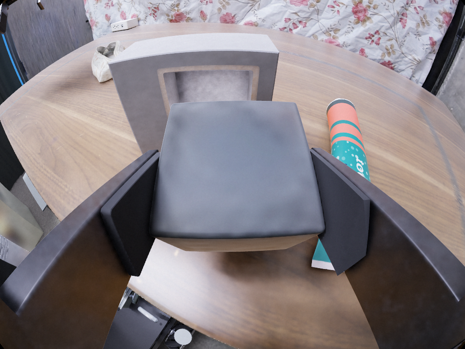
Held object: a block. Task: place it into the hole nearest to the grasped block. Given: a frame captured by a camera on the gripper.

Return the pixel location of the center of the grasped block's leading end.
(233, 134)
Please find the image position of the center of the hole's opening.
(209, 102)
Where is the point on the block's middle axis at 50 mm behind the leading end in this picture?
(236, 232)
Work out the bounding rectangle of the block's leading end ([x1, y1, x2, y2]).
[171, 100, 296, 159]
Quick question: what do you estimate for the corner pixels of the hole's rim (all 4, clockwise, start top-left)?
(162, 72), (253, 70), (248, 130), (175, 130)
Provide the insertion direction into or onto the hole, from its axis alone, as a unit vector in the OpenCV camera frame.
[0.00, -0.80, 0.60]
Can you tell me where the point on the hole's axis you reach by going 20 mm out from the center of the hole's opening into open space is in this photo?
(206, 120)
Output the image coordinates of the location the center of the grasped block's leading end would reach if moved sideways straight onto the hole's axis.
(203, 141)
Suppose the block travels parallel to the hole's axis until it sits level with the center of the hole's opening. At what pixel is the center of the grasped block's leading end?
(233, 96)
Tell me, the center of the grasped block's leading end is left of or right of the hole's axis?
Right
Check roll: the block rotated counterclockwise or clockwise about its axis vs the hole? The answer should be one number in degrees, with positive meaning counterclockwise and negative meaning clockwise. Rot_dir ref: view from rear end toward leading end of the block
+1
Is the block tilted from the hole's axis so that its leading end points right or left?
Left
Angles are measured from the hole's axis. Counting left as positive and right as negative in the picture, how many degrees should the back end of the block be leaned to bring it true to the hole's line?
2°
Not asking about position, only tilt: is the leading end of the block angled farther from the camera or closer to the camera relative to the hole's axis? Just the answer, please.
Closer
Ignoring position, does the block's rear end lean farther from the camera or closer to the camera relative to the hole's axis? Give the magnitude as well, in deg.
Farther, 10°
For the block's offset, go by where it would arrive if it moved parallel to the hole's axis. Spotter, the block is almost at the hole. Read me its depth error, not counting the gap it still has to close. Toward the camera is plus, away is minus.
+7 mm
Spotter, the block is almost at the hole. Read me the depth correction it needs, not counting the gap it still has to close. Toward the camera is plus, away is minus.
-7 mm
